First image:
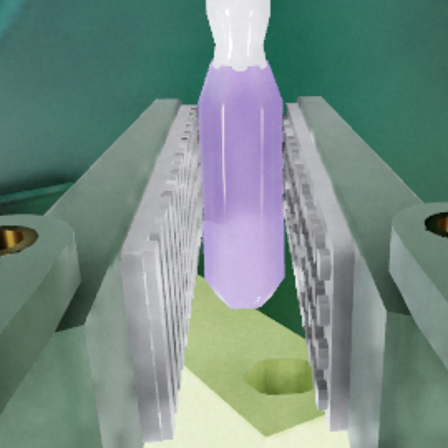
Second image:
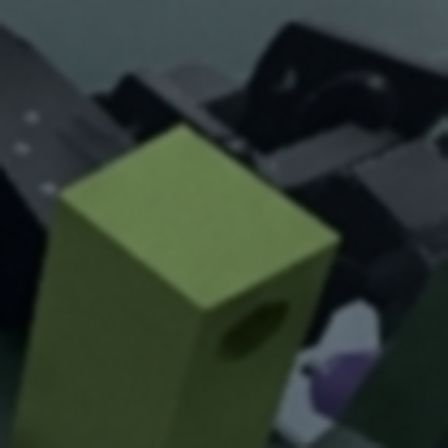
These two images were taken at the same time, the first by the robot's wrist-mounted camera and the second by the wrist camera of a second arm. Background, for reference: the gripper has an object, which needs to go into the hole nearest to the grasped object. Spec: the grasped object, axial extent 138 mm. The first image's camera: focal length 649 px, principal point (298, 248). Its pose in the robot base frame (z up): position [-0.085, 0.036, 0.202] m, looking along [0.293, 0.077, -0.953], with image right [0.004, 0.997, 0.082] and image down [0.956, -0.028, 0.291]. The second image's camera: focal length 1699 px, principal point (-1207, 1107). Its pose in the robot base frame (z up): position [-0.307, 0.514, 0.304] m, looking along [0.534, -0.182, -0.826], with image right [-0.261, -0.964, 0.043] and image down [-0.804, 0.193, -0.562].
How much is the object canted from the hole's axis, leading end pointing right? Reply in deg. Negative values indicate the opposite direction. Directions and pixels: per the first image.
-1
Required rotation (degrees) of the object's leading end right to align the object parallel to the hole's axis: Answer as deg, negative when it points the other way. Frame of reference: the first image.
1
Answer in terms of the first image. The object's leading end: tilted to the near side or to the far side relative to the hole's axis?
far side
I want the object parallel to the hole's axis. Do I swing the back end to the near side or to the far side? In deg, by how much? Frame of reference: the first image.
far side, 9°
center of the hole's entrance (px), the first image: (283, 375)
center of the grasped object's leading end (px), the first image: (245, 296)
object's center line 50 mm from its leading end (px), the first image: (239, 49)
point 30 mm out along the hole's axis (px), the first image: (281, 243)
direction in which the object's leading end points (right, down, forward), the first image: [-0.02, 0.90, 0.44]
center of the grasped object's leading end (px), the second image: (329, 372)
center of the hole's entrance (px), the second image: (251, 332)
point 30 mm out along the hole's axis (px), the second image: (340, 401)
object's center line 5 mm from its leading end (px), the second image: (346, 381)
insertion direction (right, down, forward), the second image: [-0.26, -0.80, 0.53]
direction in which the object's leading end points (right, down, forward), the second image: [-0.26, -0.71, 0.66]
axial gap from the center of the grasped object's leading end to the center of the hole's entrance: 0.0185 m
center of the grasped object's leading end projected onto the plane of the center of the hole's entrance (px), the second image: (274, 331)
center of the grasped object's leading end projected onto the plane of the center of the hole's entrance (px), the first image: (247, 375)
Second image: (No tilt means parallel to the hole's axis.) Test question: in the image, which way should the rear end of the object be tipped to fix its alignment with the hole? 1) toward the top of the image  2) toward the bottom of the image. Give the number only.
2
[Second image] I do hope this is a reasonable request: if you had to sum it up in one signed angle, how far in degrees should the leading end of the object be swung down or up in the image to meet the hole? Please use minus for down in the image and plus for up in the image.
+8°
